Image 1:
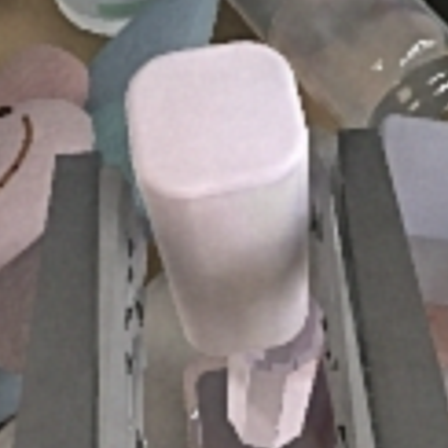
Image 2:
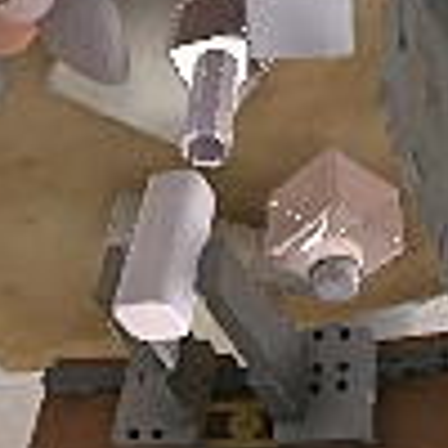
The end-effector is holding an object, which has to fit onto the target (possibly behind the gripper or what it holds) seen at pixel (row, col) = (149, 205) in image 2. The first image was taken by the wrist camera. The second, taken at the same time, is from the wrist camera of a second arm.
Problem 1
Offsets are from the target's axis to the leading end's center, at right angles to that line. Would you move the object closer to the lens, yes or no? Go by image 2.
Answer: Yes
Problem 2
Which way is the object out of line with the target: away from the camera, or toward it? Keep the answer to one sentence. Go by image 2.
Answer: It is out of line away from the camera.
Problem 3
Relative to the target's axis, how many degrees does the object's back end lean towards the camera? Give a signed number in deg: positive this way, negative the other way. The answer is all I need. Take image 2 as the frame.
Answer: -2.3
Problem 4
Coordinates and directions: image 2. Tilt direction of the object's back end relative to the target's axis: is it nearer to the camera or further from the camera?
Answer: further
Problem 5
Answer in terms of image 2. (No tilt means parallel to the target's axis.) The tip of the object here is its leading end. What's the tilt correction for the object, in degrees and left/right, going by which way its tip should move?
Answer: 3.4° left
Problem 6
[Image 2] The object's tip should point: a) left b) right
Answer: a
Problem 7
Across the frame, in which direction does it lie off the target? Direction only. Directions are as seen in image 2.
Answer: left
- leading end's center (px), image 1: (241, 291)
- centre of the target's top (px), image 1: (278, 326)
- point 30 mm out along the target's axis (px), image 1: (289, 232)
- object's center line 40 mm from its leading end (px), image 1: (217, 130)
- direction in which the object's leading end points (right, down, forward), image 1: [0.00, 0.61, 0.79]
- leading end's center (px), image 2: (182, 190)
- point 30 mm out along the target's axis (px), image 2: (195, 227)
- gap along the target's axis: 14.8 mm
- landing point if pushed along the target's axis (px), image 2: (187, 154)
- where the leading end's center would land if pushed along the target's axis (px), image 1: (240, 333)
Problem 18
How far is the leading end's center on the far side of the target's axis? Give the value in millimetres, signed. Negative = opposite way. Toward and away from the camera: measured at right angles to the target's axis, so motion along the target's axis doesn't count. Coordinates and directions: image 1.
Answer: -1.4
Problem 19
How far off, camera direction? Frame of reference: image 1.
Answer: 1.4 mm too close to the camera.
